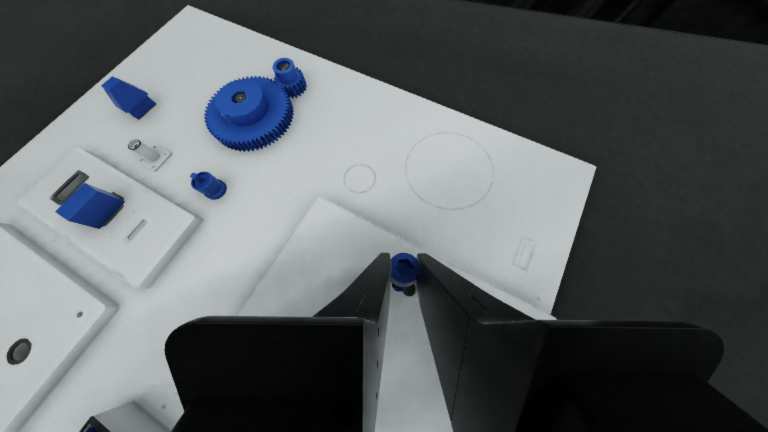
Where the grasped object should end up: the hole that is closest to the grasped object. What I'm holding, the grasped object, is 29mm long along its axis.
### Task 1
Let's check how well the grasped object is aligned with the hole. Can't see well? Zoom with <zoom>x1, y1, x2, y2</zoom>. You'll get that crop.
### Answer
<zoom>360, 230, 460, 330</zoom>
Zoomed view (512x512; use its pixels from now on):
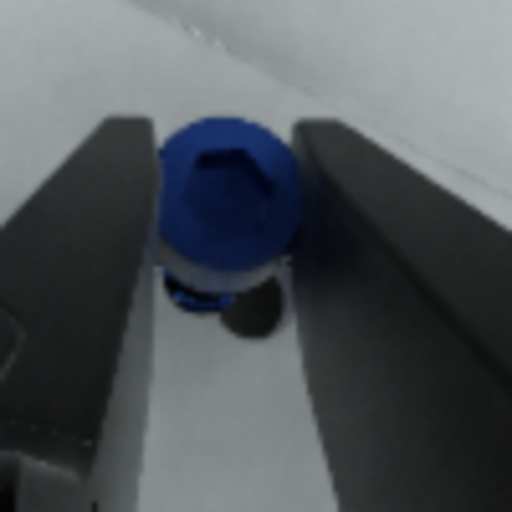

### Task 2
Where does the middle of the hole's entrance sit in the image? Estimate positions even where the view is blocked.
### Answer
(254, 295)

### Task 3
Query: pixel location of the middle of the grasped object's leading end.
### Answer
(201, 272)

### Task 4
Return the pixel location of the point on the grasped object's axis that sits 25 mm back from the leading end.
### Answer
(223, 202)

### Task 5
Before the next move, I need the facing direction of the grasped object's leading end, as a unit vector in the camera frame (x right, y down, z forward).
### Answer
[-0.02, 0.47, 0.88]

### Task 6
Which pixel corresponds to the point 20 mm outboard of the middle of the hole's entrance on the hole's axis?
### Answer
(268, 281)

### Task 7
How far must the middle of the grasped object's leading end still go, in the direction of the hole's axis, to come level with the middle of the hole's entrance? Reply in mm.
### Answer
Hard to tell when looking along the axis: about 0 to 15 mm. A look from the side would settle it.

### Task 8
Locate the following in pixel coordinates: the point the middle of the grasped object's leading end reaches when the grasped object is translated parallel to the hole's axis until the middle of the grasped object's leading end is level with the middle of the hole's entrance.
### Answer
(198, 279)

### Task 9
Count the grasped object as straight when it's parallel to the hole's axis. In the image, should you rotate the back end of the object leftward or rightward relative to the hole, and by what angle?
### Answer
Leftward, 3°

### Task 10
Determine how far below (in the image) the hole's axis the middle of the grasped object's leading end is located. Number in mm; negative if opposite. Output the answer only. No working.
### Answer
-1.6

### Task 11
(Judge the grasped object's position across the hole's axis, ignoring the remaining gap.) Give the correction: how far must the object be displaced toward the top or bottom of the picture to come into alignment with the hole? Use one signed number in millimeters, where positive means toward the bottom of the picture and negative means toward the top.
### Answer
+1.6 mm

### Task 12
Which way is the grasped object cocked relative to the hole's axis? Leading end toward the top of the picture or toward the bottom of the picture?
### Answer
Down

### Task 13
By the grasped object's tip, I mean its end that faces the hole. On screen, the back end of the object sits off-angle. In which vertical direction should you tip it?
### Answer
Down
